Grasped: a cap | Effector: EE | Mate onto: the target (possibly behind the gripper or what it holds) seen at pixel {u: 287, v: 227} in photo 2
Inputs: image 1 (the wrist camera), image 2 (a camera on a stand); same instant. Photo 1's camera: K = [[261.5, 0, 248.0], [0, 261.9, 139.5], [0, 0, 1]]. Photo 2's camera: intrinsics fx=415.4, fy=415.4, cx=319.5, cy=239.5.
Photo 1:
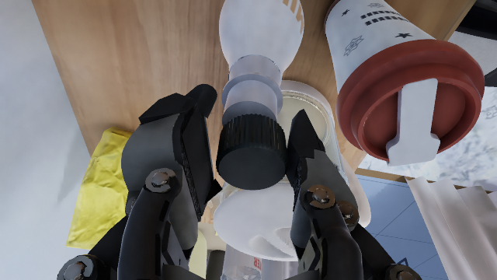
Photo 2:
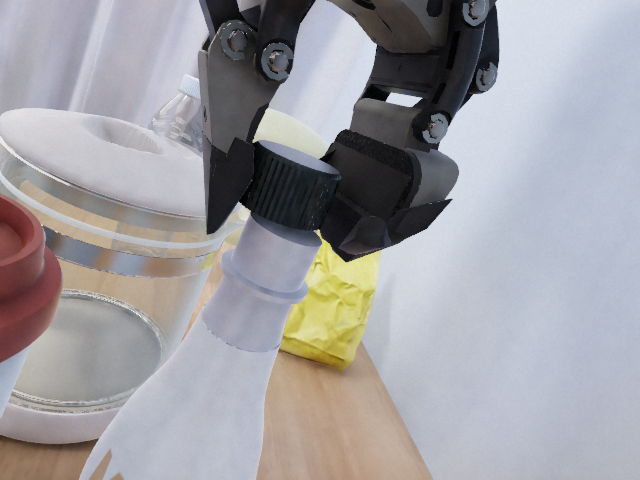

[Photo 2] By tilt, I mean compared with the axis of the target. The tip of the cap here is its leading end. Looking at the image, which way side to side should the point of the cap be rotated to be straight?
Left
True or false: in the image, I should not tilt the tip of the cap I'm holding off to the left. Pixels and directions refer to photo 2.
False
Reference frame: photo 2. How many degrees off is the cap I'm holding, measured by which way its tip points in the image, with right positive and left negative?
3°
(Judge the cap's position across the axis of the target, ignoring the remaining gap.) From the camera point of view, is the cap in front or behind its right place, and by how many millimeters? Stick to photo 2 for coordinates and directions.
Behind, 5.7 mm
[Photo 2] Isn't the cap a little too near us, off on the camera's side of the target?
No
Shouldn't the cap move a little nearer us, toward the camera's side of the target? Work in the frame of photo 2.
Yes
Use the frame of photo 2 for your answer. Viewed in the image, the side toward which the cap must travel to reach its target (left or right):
Right
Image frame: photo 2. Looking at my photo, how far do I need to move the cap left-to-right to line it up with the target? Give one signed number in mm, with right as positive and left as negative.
+4.7 mm
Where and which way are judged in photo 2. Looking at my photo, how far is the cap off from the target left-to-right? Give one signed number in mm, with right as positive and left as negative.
-4.7 mm
